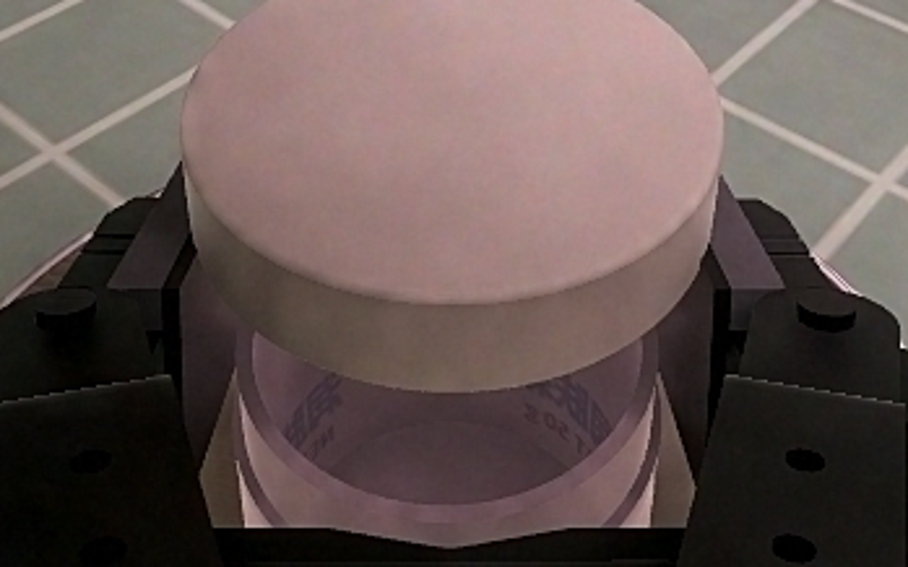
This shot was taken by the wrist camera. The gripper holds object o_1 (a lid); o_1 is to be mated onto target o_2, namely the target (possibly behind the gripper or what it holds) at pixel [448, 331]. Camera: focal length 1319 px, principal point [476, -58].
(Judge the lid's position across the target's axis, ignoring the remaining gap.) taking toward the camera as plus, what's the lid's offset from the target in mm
-3 mm
